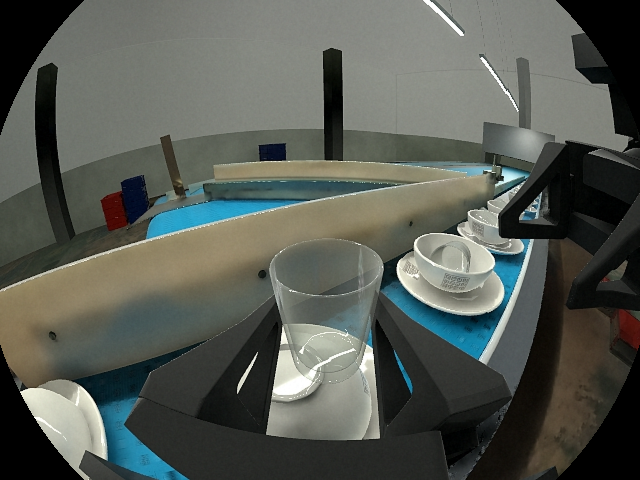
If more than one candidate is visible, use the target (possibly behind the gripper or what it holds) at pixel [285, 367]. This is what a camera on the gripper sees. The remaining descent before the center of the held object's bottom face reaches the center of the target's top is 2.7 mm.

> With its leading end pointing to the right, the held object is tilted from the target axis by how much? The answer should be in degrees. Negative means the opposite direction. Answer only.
1
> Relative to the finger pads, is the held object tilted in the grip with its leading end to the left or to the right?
right
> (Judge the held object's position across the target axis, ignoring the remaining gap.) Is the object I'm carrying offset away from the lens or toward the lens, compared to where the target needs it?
It's offset away from the lens.
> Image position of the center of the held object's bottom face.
[327, 357]
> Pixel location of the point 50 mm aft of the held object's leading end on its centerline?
[327, 292]
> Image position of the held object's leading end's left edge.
[294, 360]
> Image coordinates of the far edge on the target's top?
[285, 339]
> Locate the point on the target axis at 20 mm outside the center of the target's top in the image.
[281, 347]
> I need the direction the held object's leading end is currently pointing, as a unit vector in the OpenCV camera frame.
[0.03, 0.91, 0.42]
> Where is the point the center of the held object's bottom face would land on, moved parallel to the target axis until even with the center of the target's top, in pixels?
[327, 360]
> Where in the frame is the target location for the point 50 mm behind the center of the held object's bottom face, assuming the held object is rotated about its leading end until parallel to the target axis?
[328, 293]
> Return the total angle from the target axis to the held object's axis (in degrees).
1°
